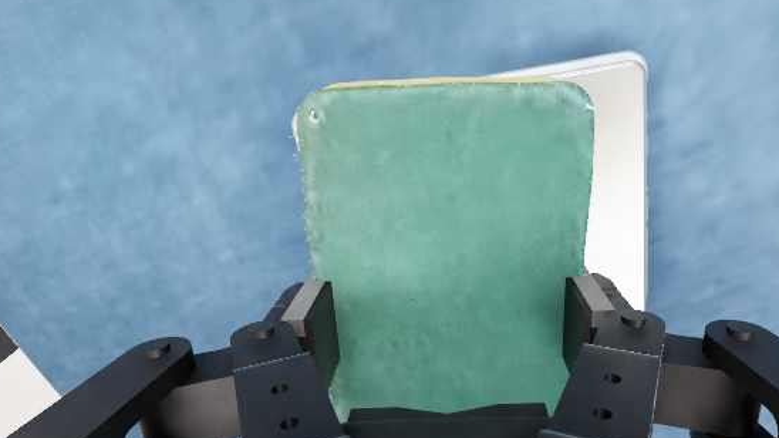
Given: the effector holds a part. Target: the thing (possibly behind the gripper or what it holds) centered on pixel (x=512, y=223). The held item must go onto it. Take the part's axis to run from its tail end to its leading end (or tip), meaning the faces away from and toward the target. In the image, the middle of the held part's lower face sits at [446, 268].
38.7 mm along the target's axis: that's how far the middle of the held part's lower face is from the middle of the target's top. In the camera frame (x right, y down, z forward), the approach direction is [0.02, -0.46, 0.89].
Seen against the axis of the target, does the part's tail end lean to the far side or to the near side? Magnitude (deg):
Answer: near side, 7.7°
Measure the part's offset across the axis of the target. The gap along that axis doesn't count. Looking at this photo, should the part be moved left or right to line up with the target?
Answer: It should be moved right.
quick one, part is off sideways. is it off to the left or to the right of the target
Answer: to the left
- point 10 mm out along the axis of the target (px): [515, 234]
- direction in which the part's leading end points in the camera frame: [0.02, -0.34, 0.94]
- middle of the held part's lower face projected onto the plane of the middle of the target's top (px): [449, 219]
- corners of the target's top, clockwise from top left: [349, 108], [648, 56], [648, 318], [410, 349]
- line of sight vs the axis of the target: 23.6°
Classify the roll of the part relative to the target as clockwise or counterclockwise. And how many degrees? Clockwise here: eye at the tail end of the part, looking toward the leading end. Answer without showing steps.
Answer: clockwise, 7.6°
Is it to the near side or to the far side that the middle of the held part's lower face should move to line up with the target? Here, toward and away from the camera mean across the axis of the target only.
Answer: far side
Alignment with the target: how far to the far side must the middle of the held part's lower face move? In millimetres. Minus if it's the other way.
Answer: 3.7
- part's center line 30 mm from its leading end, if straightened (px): [443, 324]
